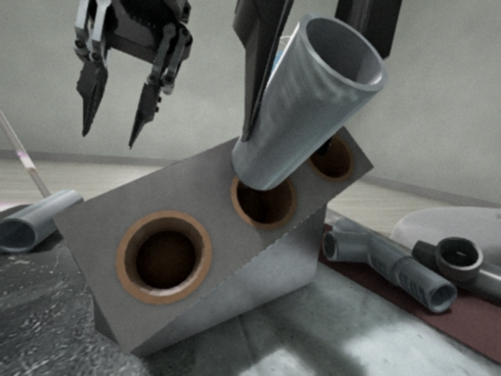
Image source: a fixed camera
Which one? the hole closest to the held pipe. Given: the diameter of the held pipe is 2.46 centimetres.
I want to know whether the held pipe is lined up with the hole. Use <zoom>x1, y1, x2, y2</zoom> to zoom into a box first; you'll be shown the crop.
<zoom>130, 20, 370, 260</zoom>
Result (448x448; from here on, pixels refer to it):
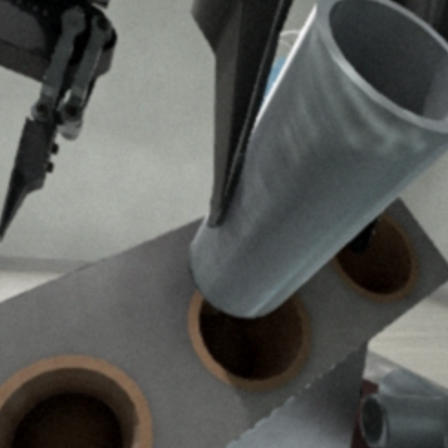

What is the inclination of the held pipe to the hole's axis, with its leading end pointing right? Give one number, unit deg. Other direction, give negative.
-1

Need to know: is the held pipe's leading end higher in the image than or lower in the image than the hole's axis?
higher

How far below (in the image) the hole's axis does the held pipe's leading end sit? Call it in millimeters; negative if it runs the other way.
-10.0

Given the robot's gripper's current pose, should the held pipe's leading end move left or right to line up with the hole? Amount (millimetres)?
6.7 mm right

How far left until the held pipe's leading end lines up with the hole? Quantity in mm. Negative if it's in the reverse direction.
-6.7

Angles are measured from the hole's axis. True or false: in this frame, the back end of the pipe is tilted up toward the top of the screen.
True

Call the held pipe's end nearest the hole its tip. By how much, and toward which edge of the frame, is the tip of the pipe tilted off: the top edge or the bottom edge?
5° toward the bottom edge

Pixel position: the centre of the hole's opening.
(252, 324)

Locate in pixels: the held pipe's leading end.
(239, 268)

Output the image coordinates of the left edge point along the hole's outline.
(198, 318)

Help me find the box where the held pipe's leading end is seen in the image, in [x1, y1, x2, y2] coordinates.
[187, 223, 287, 318]

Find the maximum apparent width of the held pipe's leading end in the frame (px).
108

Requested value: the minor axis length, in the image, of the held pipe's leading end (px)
85

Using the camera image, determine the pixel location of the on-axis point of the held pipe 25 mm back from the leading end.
(292, 200)

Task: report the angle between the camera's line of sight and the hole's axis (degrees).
29

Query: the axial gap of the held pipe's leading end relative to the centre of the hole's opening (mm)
8.9

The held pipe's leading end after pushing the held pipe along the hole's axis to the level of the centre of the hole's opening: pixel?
(226, 283)

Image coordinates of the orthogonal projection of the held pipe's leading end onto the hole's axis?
(267, 313)
